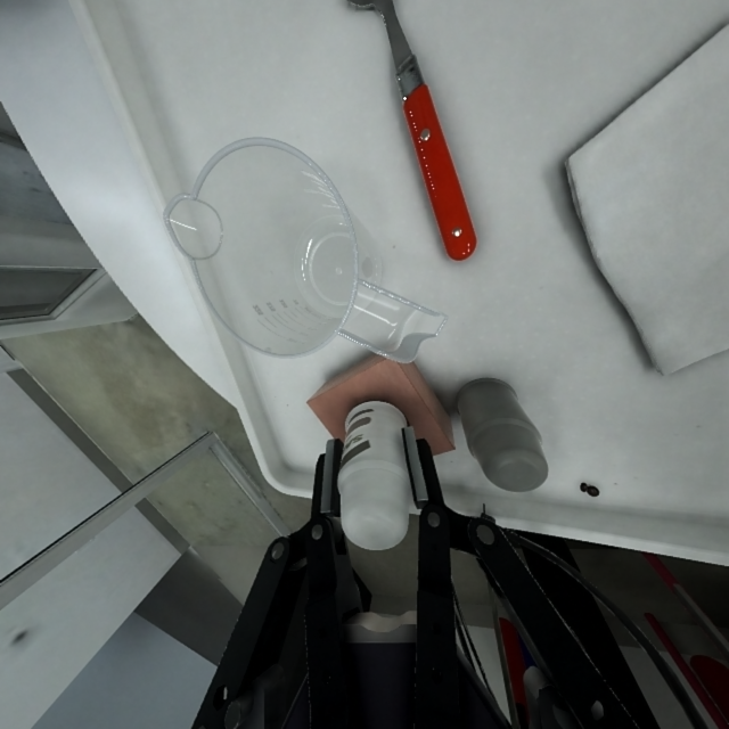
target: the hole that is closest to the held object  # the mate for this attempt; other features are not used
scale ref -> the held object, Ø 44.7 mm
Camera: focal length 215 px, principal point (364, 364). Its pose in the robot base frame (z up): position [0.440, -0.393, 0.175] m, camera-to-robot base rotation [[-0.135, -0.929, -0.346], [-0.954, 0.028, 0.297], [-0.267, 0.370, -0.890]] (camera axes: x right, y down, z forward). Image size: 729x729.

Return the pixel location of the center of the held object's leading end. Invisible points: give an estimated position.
(375, 425)
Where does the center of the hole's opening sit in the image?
(378, 427)
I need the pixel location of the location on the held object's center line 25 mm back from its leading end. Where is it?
(375, 451)
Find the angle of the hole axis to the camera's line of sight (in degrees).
40
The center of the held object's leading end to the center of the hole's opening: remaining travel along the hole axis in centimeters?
0.7 cm
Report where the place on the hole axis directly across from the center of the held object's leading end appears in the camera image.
(376, 433)
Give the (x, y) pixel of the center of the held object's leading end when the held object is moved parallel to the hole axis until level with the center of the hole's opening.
(377, 420)
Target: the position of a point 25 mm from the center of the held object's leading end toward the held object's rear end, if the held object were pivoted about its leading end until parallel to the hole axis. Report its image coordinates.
(367, 450)
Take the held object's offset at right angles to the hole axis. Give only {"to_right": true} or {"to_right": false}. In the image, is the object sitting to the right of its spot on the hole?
{"to_right": false}
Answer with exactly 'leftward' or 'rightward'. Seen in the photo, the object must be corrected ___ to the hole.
rightward
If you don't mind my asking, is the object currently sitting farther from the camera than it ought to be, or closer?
closer
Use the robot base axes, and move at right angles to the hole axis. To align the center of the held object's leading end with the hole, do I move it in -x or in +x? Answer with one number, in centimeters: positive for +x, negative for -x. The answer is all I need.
-0.7
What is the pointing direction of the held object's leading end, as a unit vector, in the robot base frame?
[0.04, 0.21, -0.98]
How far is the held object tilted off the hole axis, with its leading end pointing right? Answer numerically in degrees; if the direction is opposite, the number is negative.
-12
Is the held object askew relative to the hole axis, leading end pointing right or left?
Left
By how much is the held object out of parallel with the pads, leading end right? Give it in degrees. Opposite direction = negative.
0
